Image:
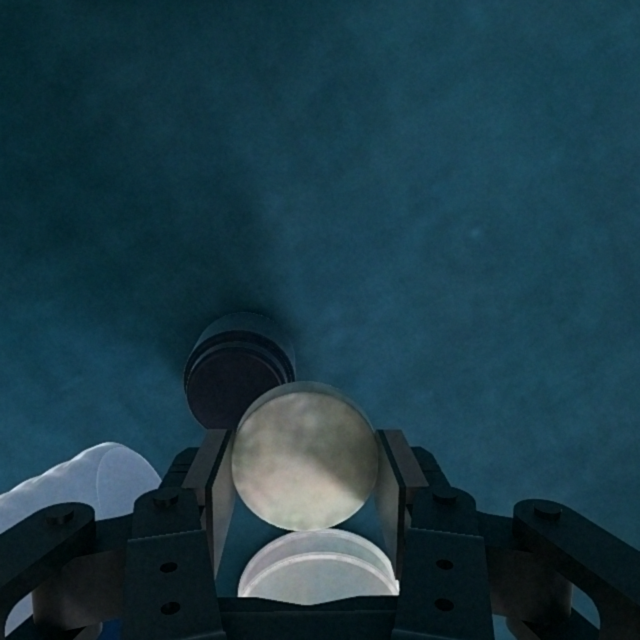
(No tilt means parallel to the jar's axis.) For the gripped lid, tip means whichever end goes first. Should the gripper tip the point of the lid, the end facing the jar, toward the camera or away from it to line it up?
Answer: Toward the camera
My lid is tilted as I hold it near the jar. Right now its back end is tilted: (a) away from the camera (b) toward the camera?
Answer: b
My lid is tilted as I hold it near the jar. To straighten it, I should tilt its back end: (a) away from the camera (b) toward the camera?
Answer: a
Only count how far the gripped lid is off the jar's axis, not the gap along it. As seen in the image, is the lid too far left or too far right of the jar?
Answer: Too far right
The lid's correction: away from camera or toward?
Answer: Away from the camera.
